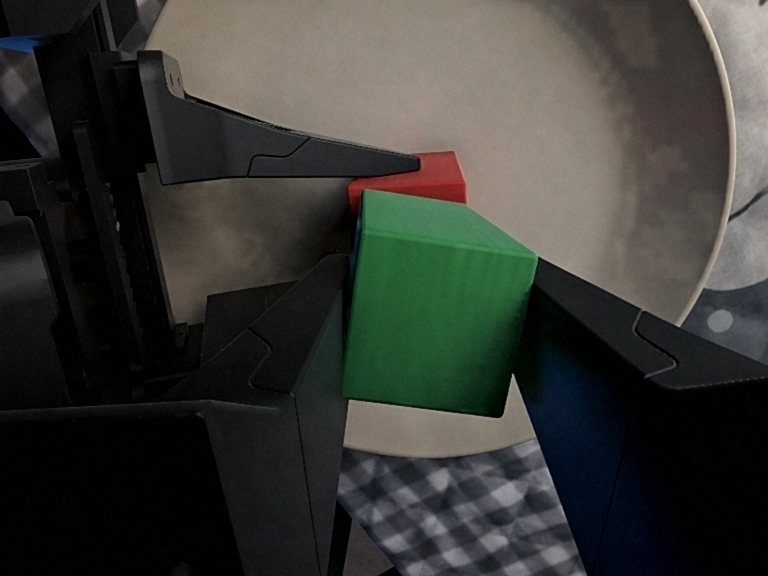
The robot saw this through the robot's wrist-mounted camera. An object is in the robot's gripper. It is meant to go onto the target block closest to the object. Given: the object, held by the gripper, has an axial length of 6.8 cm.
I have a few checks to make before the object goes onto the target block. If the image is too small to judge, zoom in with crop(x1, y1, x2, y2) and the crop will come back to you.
crop(210, 100, 540, 430)
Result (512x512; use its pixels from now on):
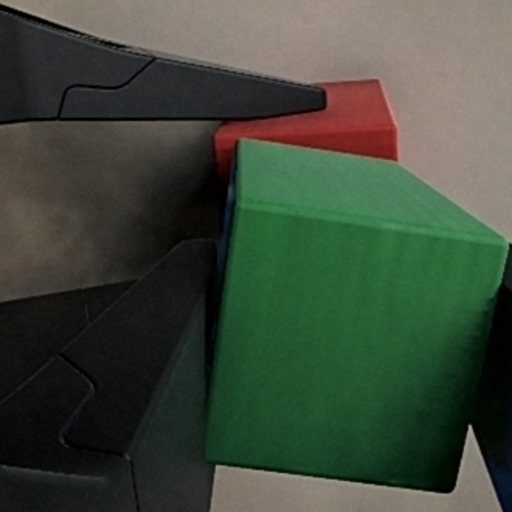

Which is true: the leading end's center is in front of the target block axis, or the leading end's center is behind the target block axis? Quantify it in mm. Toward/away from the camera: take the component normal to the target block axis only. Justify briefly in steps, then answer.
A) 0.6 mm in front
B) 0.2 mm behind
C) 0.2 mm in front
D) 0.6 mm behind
Leading end at (304, 230), target block at (308, 220)
Gap along the axis ≈ 3.8 mm
Pushed straight on, it lands at (304, 223)
Its miss has a component of 3.5 px away from the viewer
Scale that way ≈ 5.45 px/mm
Offset = 3.5 / 5.45 = 0.6 mm
So: D

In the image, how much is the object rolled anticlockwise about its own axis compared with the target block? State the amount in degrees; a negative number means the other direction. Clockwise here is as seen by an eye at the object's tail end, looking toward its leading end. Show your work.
Across its leading end, its midline runs from (224, 218) to (382, 241)
Matched to the target block, that would run from (223, 236) to (384, 224)
So it's rolled about 13° clockwise
So: -13

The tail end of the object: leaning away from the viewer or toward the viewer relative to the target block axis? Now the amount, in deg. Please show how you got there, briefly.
If it were straight, the object would be seen about 17° from end-on
It's seen about 11° from end-on
Its tail end leans 17 - 11 = 6° toward the viewer, so its leading end points away from the viewer
So: toward, 6°

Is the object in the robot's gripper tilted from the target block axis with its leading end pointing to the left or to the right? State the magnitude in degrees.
left, 5°

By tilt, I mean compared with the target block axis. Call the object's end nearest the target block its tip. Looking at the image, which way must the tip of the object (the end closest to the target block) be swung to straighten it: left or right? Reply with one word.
right

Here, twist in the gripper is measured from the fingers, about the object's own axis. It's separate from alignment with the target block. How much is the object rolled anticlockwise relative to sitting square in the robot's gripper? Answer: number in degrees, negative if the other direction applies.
-11

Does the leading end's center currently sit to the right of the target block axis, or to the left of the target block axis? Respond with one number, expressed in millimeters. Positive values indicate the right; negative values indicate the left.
-0.5
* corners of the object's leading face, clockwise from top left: (235, 136), (397, 160), (368, 318), (213, 297)
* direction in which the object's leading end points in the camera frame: [-0.03, -0.25, 0.97]
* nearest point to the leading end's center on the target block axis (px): (307, 226)
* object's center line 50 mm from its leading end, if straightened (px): (286, 350)
